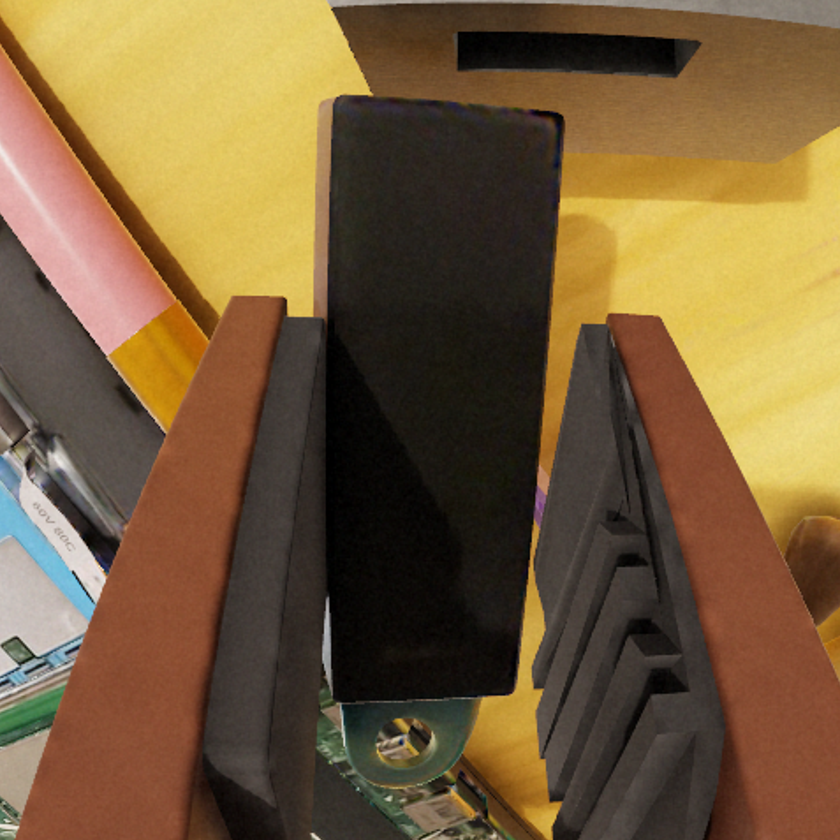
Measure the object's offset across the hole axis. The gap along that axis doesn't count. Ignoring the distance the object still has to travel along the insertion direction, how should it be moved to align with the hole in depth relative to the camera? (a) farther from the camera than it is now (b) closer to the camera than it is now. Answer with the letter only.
a
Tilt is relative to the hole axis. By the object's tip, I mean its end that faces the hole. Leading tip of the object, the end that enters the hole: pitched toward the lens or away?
Toward the lens
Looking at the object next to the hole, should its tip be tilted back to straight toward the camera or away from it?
Its tip should be tilted back away from the camera.
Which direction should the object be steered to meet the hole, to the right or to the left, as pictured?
It should be steered to the right.
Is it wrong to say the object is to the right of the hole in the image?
Yes
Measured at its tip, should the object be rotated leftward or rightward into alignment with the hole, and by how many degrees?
Leftward, 4°
